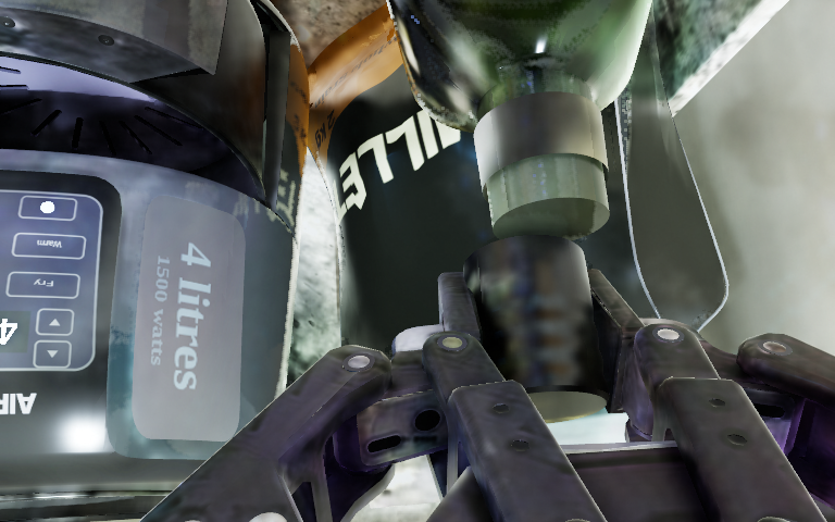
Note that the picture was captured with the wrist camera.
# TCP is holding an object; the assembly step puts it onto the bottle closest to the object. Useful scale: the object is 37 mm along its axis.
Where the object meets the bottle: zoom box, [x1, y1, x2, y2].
[310, 70, 640, 400]
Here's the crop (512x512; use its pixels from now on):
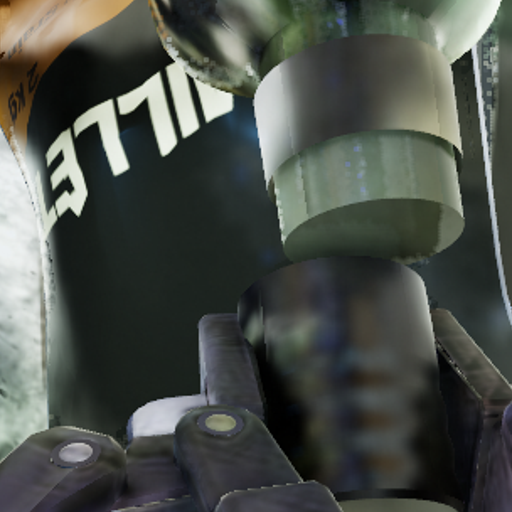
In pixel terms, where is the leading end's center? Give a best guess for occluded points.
x=330, y=302
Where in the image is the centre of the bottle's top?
x=372, y=239
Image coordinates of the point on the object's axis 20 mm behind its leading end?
x=344, y=416
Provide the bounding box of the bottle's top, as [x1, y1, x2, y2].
[283, 197, 463, 274]
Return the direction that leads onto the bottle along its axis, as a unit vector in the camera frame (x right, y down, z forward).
[-0.05, -0.93, 0.37]
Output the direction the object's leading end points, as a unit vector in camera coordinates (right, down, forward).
[-0.04, -0.88, 0.47]
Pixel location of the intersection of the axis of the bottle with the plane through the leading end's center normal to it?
x=376, y=267
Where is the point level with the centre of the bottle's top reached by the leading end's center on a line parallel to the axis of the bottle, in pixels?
x=326, y=276
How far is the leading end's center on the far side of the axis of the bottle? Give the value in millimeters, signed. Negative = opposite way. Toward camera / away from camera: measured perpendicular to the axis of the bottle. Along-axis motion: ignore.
12.8
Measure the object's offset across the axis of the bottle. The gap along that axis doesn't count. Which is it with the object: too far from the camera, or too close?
Too far from the camera, 12.8 mm.
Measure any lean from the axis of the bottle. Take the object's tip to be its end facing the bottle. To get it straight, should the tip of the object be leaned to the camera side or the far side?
Lean it 7° to the camera side.
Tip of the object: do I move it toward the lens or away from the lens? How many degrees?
Toward the lens, 7°
